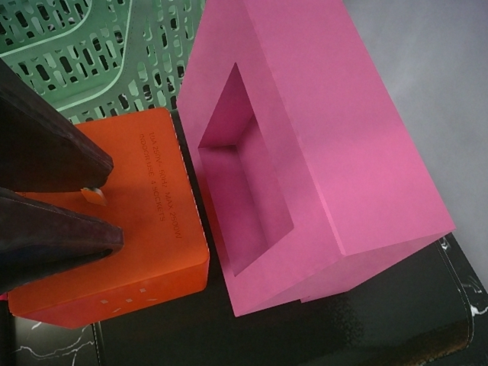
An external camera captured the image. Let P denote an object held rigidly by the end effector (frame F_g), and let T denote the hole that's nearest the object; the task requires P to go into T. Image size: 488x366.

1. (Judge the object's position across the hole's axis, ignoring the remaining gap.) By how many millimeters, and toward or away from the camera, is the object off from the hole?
19.8 mm away from the camera.
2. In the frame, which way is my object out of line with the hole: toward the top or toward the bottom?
bottom
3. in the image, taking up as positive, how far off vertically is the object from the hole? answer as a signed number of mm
-7.7 mm
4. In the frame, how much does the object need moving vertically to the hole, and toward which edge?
7.7 mm, toward the top edge
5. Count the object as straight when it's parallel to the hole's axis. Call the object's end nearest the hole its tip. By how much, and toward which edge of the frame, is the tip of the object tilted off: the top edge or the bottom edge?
6° toward the top edge
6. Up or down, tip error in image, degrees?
Up 6°
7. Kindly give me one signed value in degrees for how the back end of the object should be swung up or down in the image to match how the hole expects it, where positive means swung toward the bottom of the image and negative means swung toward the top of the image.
-6°
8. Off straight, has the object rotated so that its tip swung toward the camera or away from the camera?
Toward the camera
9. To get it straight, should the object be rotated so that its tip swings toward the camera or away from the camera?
Away from the camera
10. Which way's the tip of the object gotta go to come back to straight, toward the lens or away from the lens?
Away
